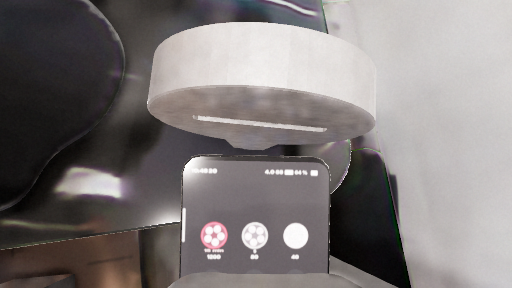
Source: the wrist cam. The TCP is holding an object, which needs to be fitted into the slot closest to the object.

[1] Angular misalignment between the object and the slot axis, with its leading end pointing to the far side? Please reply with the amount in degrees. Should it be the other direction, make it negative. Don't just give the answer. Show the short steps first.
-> If it were straight, the object would be seen about 82° from end-on
It's seen about 90° from end-on
Its rear end leans 90 - 82 = 8° to the far side, so its leading end points to the near side
Final answer: -8
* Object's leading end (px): (257, 155)
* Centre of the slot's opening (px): (260, 124)
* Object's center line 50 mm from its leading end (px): (255, 257)
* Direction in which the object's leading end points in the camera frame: [0.02, -1.00, 0.04]
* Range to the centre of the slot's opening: 19.5 cm
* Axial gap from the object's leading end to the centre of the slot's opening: 19.9 mm
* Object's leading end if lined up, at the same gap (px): (257, 159)
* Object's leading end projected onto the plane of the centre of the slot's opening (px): (260, 116)
